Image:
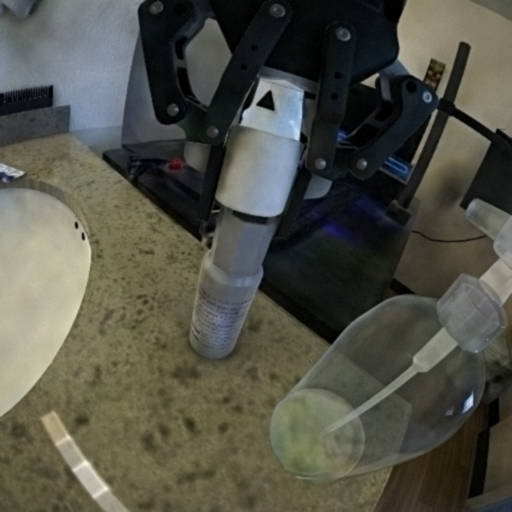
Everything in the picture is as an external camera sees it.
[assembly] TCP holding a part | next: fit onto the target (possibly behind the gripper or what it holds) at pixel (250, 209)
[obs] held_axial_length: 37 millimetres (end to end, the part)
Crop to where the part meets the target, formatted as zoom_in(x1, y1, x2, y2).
zoom_in(160, 100, 330, 270)
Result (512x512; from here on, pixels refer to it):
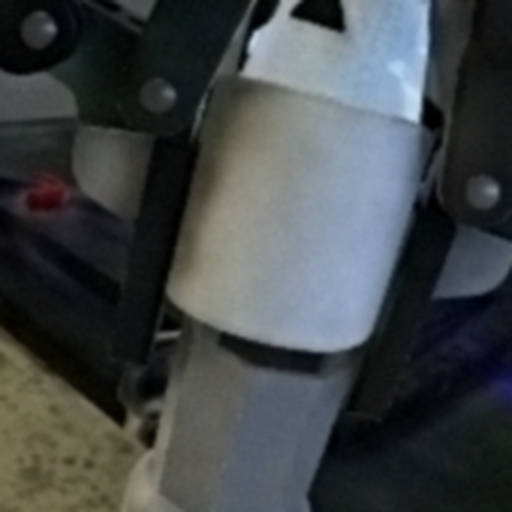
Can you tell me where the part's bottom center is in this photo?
(264, 311)
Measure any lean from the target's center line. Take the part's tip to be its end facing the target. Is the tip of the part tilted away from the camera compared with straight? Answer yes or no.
no
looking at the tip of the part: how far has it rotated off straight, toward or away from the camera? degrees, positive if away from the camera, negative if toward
-7°
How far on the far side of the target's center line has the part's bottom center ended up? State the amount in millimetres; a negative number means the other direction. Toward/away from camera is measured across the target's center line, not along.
+0.3
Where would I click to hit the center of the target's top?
(272, 330)
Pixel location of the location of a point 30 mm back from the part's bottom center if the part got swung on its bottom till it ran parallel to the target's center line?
(316, 140)
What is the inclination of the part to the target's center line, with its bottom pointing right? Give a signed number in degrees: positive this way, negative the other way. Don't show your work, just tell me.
+1
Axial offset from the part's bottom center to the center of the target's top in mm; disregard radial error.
2.8 mm
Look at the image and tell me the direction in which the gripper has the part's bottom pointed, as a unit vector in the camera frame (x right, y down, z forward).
[-0.26, 0.84, 0.48]
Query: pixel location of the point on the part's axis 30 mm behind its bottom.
(313, 136)
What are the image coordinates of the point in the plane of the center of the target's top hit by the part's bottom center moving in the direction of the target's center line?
(260, 326)
